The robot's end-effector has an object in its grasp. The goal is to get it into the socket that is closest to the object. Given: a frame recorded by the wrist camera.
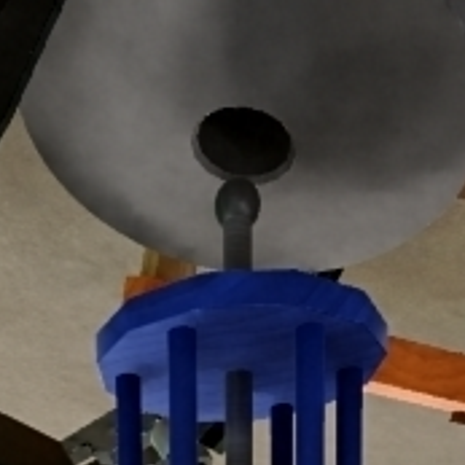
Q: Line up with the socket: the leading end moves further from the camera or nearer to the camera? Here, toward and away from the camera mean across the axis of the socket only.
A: further

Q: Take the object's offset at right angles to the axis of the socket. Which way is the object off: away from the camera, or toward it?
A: toward

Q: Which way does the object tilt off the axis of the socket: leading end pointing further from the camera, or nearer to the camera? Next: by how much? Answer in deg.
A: 0°

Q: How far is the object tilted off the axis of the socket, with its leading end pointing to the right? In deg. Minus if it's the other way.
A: -10

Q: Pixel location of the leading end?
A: (237, 181)

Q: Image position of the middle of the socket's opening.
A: (243, 148)

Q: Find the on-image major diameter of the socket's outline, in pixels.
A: 98 px

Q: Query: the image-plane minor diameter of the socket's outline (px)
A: 72 px

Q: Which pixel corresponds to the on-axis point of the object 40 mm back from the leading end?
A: (238, 422)

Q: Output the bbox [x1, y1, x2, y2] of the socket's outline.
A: [194, 109, 292, 182]

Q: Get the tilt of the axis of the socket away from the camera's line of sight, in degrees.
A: 55°

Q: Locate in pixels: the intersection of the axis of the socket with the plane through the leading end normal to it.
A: (235, 197)

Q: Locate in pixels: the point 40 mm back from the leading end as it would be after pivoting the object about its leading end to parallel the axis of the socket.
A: (199, 418)

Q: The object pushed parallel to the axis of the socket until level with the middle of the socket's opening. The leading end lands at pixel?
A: (245, 130)
